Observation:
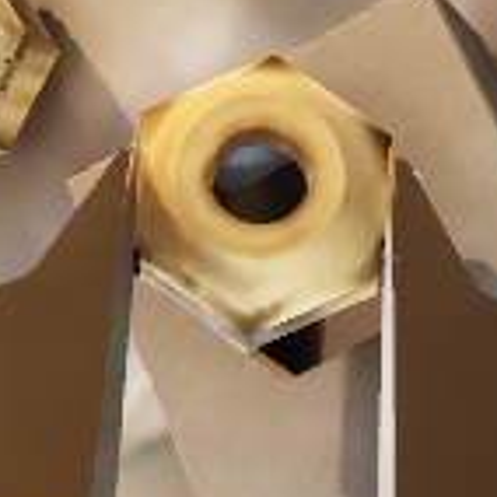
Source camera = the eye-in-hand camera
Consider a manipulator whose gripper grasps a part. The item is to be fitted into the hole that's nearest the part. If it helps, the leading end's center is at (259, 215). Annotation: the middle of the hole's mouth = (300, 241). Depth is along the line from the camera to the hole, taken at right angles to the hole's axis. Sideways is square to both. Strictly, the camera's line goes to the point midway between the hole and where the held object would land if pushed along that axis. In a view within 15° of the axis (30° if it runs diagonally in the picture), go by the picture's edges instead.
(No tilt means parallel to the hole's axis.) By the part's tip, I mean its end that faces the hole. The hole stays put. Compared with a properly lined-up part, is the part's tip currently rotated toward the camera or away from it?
The tip is rotated 18° away from the camera.
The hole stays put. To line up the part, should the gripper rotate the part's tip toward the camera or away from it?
Rotate the tip 18° toward the camera.
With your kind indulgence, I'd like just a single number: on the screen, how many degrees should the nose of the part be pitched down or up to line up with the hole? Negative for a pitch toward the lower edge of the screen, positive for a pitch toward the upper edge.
+10°
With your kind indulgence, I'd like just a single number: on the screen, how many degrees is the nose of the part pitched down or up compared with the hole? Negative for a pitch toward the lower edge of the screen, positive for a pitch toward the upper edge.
-10°
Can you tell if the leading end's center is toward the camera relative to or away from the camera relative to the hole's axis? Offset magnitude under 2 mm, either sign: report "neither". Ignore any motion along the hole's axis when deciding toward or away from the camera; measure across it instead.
neither
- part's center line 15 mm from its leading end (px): (259, 183)
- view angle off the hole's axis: 23 degrees
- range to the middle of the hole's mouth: 22.3 cm
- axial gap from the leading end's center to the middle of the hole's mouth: 11.1 mm
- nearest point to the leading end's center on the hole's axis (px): (262, 219)
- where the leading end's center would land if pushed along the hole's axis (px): (297, 238)
